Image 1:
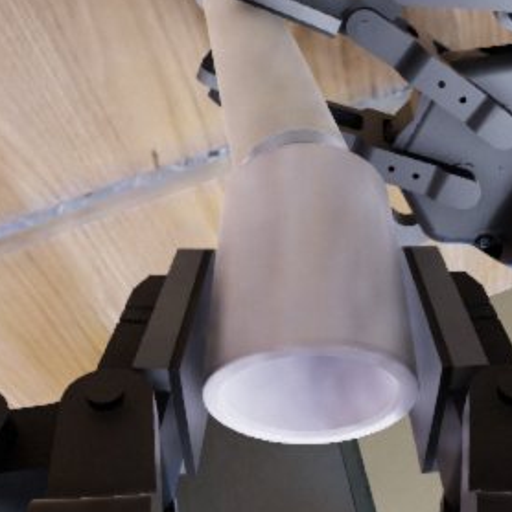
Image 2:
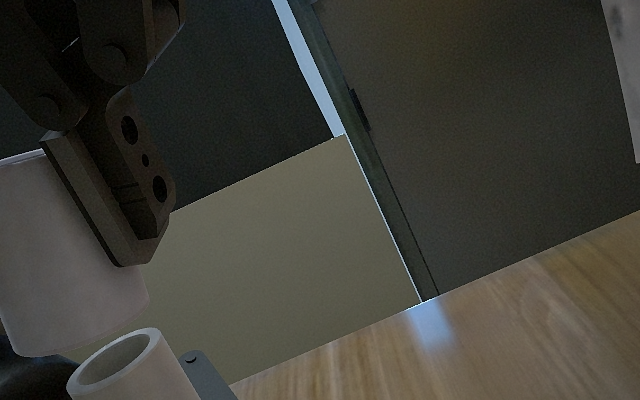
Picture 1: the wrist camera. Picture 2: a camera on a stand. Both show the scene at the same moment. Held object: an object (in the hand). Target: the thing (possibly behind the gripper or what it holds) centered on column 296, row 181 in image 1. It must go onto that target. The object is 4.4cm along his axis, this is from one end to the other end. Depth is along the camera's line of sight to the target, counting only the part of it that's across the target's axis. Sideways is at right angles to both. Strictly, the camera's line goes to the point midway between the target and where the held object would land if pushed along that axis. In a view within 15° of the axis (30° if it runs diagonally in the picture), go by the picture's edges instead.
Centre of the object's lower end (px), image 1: (305,207)
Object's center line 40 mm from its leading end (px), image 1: (310,382)
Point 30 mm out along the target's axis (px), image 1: (326,276)
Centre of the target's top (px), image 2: (113,357)
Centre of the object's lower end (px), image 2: (84,322)
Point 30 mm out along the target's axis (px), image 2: (54,260)
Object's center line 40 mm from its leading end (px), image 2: (29,172)
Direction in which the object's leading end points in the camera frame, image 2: [0.24, 0.94, 0.24]
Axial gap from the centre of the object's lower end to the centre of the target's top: 12.9 mm
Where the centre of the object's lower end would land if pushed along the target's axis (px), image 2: (109,363)
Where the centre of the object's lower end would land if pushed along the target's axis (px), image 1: (294,170)
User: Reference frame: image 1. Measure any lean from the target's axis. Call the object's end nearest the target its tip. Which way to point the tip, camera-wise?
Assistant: Away from the camera.
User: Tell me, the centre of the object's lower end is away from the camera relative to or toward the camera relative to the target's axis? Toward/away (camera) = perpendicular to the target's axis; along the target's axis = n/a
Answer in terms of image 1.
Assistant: Toward
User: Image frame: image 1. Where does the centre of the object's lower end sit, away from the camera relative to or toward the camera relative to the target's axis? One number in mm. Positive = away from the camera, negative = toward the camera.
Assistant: -2.9
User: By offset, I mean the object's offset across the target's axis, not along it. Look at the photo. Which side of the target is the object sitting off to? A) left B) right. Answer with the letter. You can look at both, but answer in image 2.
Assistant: A
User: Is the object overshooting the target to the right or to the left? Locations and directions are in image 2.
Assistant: left
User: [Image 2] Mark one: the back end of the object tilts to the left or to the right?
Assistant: right
